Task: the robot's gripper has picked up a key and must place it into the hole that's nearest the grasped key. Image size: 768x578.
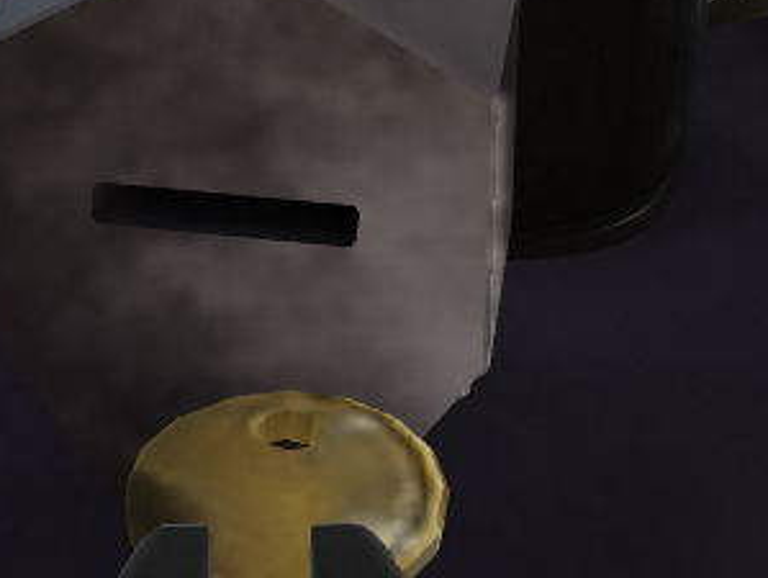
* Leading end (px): (284, 401)
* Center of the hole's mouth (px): (223, 214)
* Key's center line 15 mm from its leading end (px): (280, 565)
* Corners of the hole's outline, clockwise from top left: (89, 180), (359, 205), (359, 248), (91, 222)
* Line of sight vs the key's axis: 36.2°
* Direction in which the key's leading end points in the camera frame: [0.05, -0.36, 0.93]
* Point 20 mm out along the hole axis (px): (161, 370)
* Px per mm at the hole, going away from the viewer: 11.5
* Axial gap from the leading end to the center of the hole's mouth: 25 mm
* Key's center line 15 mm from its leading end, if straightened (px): (237, 559)
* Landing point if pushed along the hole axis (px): (344, 202)
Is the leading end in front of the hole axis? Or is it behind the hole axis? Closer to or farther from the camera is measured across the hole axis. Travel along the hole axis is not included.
In front
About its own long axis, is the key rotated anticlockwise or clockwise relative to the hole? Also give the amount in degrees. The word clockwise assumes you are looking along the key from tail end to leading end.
Anticlockwise, 1.5°
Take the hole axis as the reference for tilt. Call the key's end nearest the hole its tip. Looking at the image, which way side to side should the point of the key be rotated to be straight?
Right
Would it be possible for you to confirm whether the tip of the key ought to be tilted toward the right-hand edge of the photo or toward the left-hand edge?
It ought to be tilted toward the right-hand edge.
